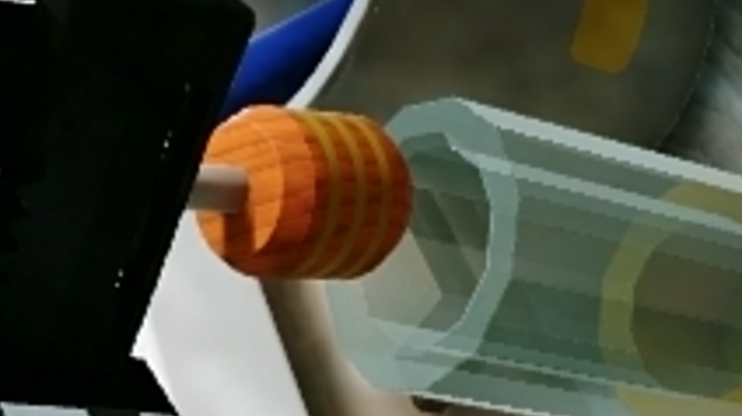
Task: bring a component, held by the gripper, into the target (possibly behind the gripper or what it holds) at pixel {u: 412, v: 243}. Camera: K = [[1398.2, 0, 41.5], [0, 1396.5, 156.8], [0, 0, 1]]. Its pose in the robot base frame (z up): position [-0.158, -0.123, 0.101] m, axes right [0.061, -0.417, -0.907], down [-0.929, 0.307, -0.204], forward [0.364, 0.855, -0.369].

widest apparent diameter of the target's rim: 223 px
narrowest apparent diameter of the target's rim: 137 px
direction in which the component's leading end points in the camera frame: [0.86, 0.06, 0.51]
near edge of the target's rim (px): (485, 261)

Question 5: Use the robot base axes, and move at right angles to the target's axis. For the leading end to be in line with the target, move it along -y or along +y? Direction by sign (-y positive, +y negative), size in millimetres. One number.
3.4
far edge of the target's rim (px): (349, 227)

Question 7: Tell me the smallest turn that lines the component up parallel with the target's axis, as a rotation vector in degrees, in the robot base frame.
[-6, 10, 0]

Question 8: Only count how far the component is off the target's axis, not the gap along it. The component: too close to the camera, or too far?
Too far

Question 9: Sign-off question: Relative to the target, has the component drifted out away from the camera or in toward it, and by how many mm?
Out away from the camera, 6.0 mm
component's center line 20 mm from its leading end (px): (266, 192)

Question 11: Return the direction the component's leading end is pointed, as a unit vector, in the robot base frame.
[0.18, 0.10, -0.98]

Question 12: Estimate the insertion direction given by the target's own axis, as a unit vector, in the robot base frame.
[0.00, 0.00, -1.00]
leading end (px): (364, 198)

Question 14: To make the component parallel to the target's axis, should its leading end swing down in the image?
yes

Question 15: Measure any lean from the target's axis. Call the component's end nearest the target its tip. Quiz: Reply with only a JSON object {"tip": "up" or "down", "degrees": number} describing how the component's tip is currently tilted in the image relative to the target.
{"tip": "up", "degrees": 7}

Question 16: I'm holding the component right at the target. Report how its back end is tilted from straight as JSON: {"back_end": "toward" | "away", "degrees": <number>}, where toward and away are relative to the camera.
{"back_end": "toward", "degrees": 10}
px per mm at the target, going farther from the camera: 4.0
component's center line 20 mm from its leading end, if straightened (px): (256, 173)
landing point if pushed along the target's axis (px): (397, 206)
